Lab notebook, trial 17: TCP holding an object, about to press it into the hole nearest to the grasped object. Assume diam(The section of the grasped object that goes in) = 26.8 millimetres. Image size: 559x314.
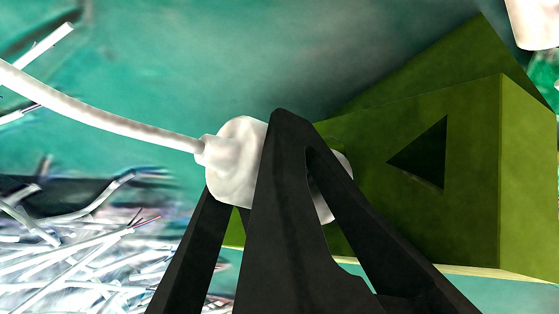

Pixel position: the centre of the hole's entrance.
(318, 171)

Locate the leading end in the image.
(323, 186)

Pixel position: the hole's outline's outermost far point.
(297, 164)

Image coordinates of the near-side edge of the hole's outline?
(344, 179)

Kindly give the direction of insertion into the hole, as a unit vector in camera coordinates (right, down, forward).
[0.78, 0.27, 0.57]

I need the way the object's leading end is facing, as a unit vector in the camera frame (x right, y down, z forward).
[0.73, 0.26, 0.63]

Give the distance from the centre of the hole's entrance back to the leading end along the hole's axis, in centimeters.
0.21 cm

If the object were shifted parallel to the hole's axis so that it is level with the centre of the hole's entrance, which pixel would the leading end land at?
(327, 188)

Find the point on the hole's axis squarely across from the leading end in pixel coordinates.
(314, 170)

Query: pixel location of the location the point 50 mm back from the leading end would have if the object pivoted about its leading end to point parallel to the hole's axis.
(196, 146)

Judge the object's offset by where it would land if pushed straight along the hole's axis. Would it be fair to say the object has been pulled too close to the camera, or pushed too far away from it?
pulled

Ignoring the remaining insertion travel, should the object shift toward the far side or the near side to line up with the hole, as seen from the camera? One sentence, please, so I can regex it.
It should shift toward the far side.

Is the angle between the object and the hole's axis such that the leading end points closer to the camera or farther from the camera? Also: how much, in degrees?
Farther, 4°

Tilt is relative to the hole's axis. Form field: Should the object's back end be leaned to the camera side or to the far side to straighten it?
The back end should be leaned 4° to the far side.

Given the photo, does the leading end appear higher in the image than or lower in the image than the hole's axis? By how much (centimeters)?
Lower, 0.48 cm

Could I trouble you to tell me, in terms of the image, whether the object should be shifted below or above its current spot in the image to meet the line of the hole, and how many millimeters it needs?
Above, 4.8 mm

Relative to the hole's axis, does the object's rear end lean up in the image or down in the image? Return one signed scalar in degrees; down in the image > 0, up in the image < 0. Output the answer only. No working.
0

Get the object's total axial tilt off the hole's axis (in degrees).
4°

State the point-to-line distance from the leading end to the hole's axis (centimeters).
0.86 cm
